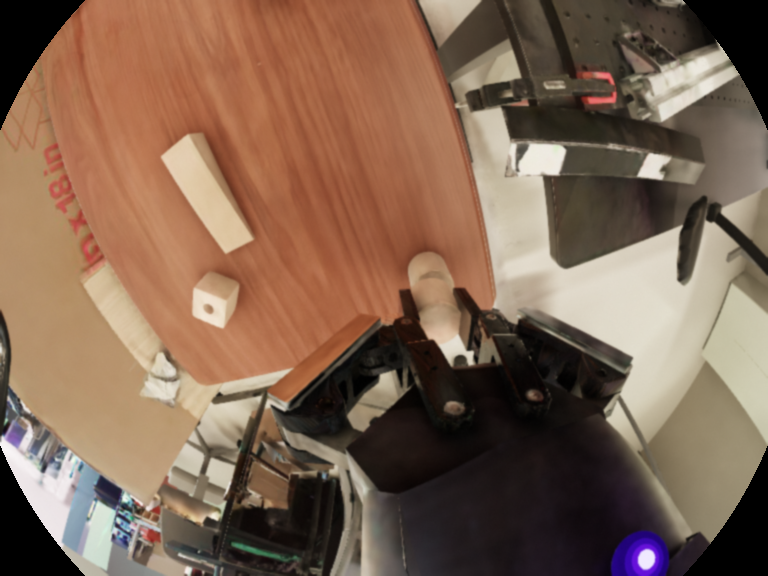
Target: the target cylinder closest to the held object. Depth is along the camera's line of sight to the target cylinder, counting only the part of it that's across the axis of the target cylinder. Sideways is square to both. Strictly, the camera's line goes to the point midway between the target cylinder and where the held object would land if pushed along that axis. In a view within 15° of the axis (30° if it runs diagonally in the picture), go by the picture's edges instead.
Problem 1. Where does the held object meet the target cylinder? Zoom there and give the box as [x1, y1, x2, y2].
[380, 240, 480, 340]
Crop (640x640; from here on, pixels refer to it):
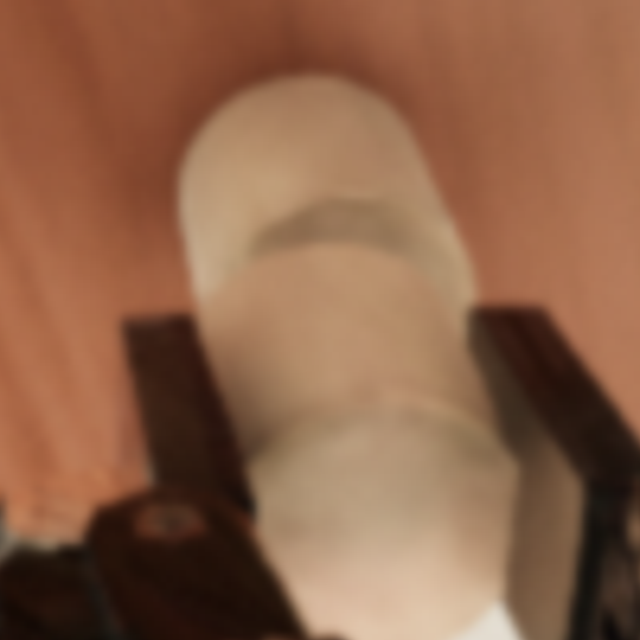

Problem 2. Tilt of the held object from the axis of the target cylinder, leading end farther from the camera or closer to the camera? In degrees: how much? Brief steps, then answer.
If it were straight, the held object would be seen about 35° from end-on
It's seen about 33° from end-on
Its rear end leans 35 - 33 = 2° closer to the camera, so its leading end points farther from the camera
So: farther, 2 deg

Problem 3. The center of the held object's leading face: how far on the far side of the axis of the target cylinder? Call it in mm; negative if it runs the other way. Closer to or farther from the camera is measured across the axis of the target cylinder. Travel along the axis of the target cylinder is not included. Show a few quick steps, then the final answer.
Leading end at (317,371), target cylinder at (342,319)
Gap along the axis ≈ 10.0 mm
Pushed straight on, it lands at (300,318)
Its miss has a component of 14.2 px closer to the camera
Scale that way ≈ 8.12 px/mm
Offset = 14.2 / 8.12 = 1.7 mm
So: -1.7
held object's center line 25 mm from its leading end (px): (365,518)
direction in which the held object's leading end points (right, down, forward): [-0.04, -0.48, 0.87]
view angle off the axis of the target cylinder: 33 deg
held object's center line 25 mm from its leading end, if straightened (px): (364,526)
